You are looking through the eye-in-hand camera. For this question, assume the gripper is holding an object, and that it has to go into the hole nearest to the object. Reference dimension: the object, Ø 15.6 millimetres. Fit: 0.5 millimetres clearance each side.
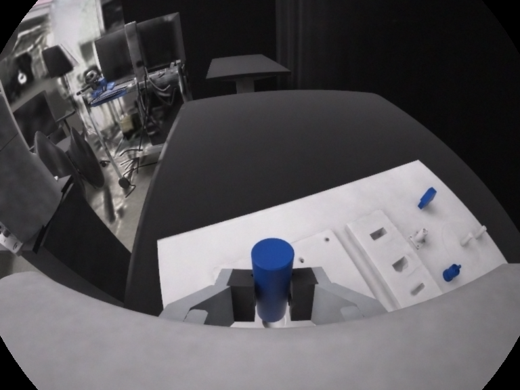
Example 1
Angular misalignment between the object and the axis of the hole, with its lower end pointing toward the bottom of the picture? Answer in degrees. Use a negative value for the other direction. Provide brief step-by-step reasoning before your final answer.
Lower end at (271, 309)
30 mm back along its center line: (272, 280)
If it were straight, that would be at (272, 295)
The difference has a component of 15.0 px toward the top of the picture
At about 2.22 px/mm, that's 15.0 / 2.22 = 6.8 mm
Its top leans asin(6.8 / 30) = 13° that way, so its lower end points toward the bottom of the picture
=> 13
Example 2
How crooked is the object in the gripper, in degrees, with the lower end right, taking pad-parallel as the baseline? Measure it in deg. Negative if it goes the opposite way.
0
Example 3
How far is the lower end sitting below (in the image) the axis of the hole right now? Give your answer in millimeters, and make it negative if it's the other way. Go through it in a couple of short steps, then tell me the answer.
Lower end at (271, 309), hole at (274, 319)
Gap along the axis ≈ 35.5 mm
Pushed straight in, it lands at (270, 319)
Its miss has a component of 0.2 px toward the top of the picture
Scale that way ≈ 1.34 px/mm
Offset = 0.2 / 1.34 = 0.1 mm
=> -0.1
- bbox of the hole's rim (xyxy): [262, 308, 286, 331]
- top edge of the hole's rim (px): (273, 308)
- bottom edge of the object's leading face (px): (271, 322)
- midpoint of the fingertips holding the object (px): (271, 281)
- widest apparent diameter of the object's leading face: 29 px
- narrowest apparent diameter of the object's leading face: 25 px
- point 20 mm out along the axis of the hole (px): (275, 315)
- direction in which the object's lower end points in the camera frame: [0.03, 0.84, 0.54]
